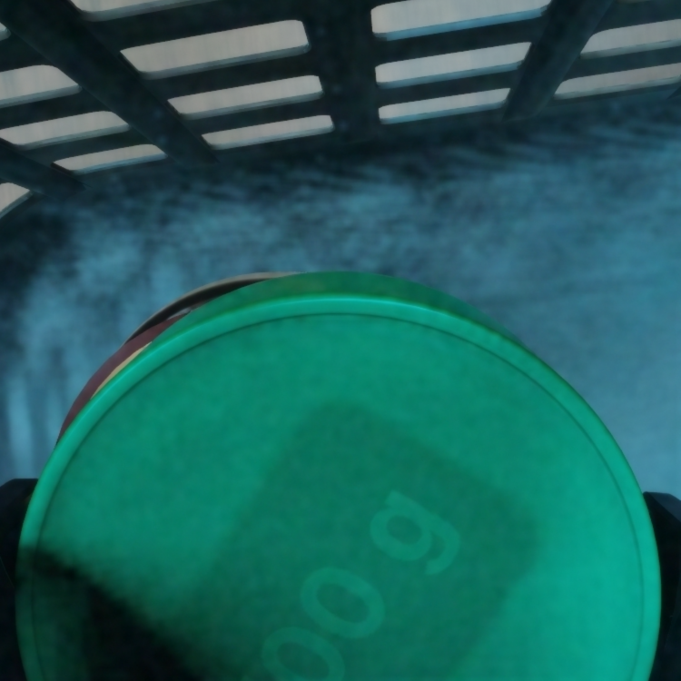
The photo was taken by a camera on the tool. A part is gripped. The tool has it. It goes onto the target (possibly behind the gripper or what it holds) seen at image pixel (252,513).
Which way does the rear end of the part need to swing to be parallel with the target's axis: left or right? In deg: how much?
Left, 4.7 degrees
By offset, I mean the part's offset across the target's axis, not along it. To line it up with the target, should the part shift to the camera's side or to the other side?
the other side
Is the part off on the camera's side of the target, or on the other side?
the camera's side
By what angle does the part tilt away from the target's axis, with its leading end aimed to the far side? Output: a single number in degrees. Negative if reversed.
-2.8
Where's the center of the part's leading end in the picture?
(336, 537)
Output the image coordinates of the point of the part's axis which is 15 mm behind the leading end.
(336, 594)
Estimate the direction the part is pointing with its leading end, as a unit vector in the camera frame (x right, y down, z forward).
[0.00, -0.15, 0.99]
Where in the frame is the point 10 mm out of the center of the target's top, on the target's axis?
(239, 537)
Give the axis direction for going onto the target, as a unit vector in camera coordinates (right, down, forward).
[0.07, -0.08, 0.99]
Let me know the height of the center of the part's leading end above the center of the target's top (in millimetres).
10.0 mm
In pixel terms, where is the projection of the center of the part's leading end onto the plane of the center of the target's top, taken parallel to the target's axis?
(341, 513)
